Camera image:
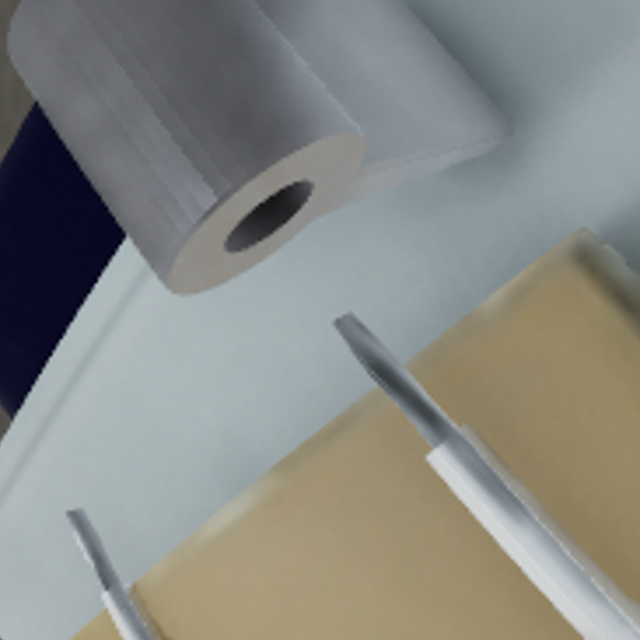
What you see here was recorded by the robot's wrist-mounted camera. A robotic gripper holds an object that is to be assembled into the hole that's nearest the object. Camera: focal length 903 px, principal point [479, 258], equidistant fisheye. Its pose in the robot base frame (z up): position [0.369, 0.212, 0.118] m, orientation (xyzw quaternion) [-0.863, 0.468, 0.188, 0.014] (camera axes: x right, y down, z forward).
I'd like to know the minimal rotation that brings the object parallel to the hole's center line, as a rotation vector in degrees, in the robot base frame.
[-1, 0, -1]
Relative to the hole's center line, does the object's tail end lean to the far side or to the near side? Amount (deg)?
far side, 1°
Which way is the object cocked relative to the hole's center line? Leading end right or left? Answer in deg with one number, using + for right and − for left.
-1
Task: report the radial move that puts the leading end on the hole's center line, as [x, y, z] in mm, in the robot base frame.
[0.4, -0.1, -0.3]
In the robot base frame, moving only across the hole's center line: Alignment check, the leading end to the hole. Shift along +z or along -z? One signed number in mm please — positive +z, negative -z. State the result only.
-0.3
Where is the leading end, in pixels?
[342, 317]
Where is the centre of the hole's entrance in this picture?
[269, 217]
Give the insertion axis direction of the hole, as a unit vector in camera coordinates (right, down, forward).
[-0.64, -0.76, 0.11]
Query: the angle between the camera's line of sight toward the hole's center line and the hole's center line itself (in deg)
73°
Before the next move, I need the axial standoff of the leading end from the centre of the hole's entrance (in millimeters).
13.6 mm
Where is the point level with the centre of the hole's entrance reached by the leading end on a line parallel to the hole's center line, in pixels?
[265, 219]
